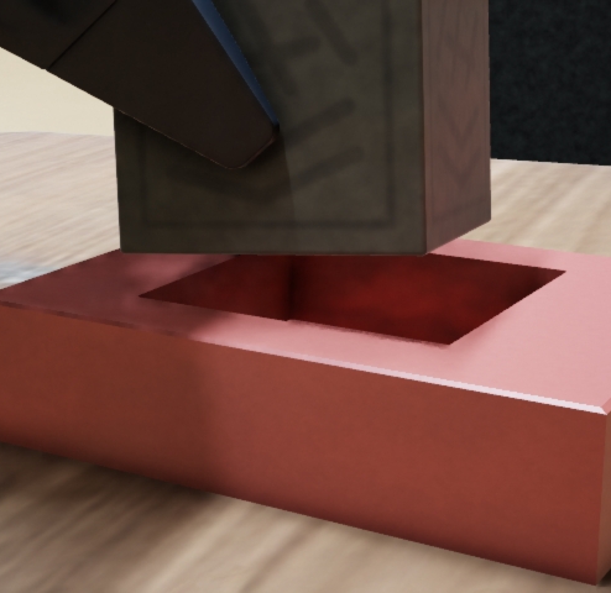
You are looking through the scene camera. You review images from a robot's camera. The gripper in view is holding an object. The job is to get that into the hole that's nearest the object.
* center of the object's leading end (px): (314, 237)
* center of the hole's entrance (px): (357, 283)
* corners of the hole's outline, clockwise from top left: (135, 296), (291, 235), (568, 270), (445, 347)
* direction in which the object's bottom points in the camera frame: [0.04, 0.99, 0.15]
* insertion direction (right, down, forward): [0.01, 0.96, 0.27]
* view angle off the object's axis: 83°
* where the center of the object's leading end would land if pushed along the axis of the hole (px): (313, 280)
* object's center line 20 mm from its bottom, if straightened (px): (314, 130)
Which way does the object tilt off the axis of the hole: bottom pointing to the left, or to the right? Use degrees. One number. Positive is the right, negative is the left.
2
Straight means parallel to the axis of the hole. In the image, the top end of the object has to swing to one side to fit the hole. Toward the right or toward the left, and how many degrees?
Toward the right, 2°
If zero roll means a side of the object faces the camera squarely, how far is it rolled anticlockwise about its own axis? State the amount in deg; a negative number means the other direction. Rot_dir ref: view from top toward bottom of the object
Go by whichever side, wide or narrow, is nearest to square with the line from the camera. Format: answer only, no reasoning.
-19
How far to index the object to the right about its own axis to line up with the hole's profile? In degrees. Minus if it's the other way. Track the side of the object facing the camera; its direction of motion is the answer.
-10
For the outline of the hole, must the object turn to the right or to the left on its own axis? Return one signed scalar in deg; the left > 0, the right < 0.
10
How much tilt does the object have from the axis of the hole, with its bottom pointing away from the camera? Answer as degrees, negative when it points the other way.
-7
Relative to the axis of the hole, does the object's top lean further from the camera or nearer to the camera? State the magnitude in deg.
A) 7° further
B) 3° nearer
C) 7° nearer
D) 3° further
A
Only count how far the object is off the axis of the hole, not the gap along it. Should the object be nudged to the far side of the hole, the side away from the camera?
No
